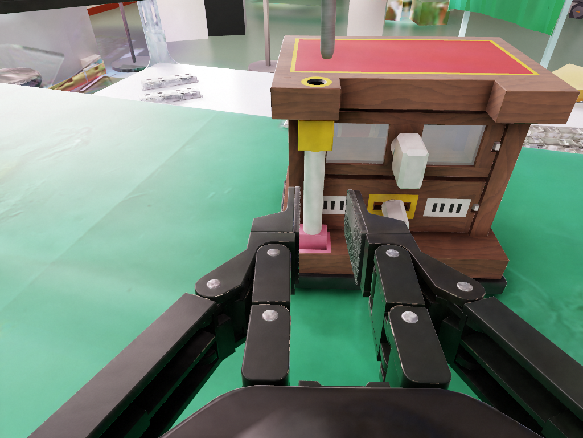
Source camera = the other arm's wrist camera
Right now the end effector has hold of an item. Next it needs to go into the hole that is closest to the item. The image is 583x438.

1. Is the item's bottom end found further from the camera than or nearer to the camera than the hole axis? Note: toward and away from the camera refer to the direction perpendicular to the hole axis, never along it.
Further

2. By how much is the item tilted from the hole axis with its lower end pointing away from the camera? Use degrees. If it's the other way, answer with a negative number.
1
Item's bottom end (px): (327,58)
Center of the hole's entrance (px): (316,81)
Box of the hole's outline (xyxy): [308, 78, 325, 84]
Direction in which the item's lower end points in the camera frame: [0.03, 0.78, 0.62]
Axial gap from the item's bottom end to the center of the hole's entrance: 8 mm
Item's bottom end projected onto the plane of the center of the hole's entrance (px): (326,77)
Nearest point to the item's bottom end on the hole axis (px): (317,61)
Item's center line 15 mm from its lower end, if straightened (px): (328,18)
